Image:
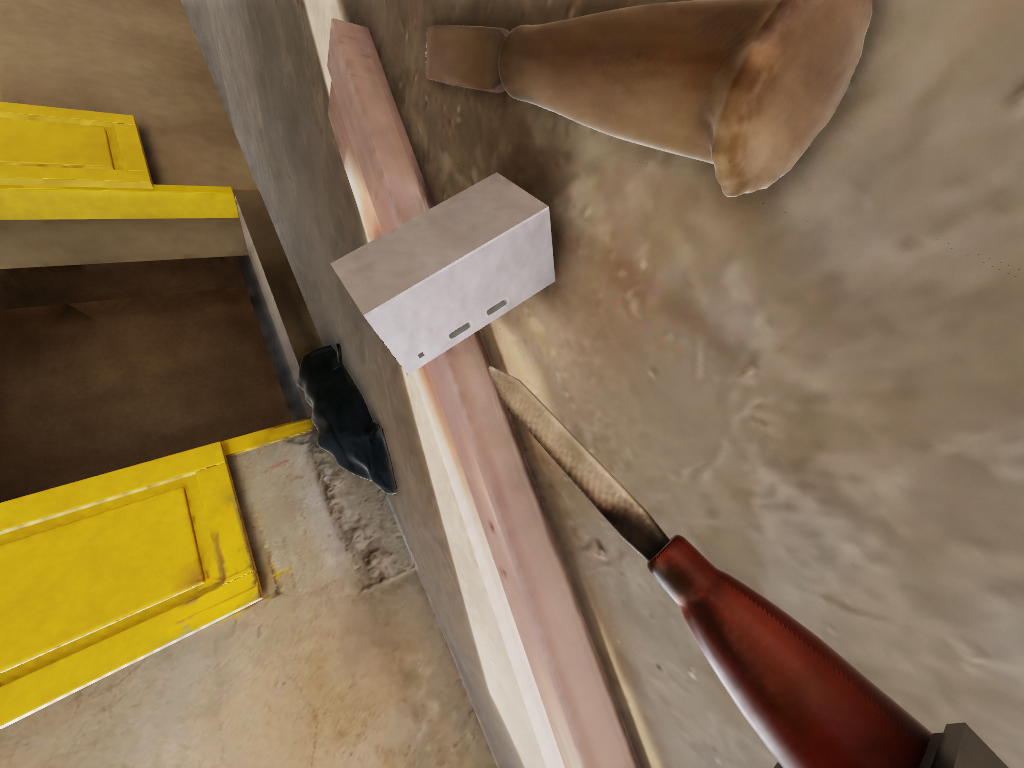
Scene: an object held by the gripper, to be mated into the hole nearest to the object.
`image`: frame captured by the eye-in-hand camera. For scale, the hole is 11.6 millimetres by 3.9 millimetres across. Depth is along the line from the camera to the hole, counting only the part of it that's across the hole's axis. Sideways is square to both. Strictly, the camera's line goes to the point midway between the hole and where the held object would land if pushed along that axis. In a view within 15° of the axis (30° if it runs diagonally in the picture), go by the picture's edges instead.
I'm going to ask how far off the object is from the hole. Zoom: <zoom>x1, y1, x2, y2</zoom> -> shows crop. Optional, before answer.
<zoom>400, 300, 580, 480</zoom>
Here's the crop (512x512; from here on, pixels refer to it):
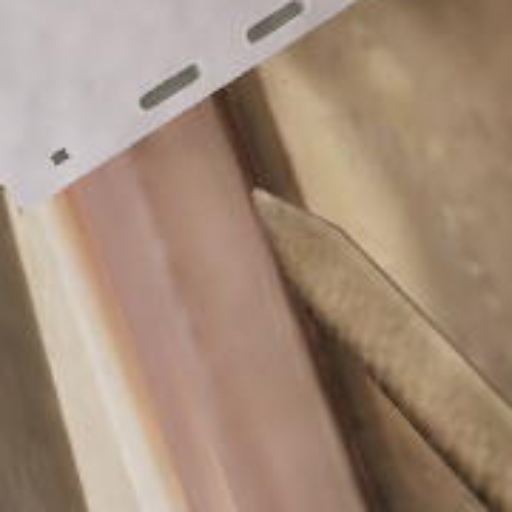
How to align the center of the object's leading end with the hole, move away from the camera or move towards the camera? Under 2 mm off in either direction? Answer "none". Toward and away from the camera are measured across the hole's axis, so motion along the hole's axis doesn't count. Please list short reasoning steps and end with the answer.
Leading end at (256, 192), hole at (170, 87)
Gap along the axis ≈ 29.8 mm
Pushed straight in, it lands at (156, 75)
Its miss has a component of 17.9 px towards the camera
Scale that way ≈ 4.29 px/mm
Offset = 17.9 / 4.29 = 4.2 mm
Answer: Away
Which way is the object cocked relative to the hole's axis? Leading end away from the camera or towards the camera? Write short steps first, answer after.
Leading end at (256, 192)
30 mm back along its center line: (388, 334)
If it were straight, that would be at (378, 337)
The difference has a component of 4.8 px away from the camera
At about 3.16 px/mm, that's 4.8 / 3.16 = 1.5 mm
Its rear end leans asin(1.5 / 30) = 3° that way, so its leading end points towards the camera
Answer: Towards
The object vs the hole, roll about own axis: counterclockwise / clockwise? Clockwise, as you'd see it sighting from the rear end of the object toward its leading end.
Counterclockwise
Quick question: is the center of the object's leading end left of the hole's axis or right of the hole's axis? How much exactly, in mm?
0.5 mm left
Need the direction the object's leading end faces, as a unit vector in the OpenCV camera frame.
[-0.61, -0.64, 0.46]
